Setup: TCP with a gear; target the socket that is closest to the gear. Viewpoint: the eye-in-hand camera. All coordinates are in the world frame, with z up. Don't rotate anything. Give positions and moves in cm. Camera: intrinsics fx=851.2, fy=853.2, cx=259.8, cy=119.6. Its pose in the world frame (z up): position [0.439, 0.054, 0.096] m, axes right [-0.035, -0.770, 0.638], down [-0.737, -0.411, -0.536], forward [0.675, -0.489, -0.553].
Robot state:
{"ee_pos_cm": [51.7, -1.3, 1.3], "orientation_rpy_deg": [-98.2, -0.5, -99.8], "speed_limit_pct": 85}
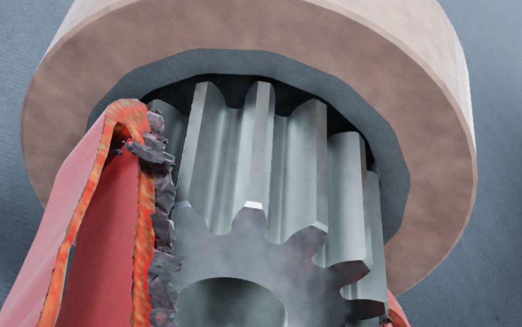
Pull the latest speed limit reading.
85%

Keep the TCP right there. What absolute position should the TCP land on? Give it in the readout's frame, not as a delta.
[51.7, -1.3, 1.3]
